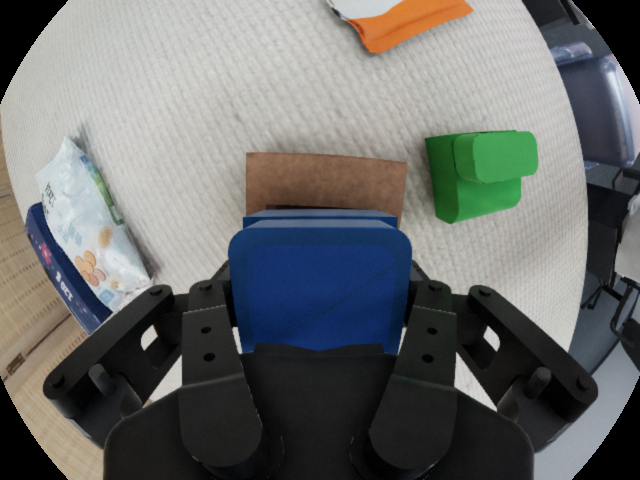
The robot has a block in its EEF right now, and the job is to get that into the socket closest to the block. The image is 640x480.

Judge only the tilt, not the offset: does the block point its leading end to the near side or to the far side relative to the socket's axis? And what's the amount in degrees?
7° to the far side
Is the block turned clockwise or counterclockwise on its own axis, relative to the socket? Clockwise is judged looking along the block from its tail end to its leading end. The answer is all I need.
Counterclockwise
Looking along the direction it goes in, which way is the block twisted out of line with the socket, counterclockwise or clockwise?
It's twisted 3° counterclockwise out of line.
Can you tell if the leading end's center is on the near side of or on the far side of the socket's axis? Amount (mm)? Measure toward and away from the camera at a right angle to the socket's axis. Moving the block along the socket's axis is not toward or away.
0.3 mm to the near side
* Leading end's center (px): (320, 264)
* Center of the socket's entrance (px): (320, 260)
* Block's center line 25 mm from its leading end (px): (320, 280)
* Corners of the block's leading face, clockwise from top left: (263, 209), (376, 209), (370, 312), (269, 312)
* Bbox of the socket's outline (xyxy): [265, 204, 379, 305]
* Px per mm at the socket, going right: 1.7
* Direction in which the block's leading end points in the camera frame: [0.00, -0.20, 0.98]
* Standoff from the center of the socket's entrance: 7.3 mm
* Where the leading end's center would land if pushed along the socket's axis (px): (320, 259)
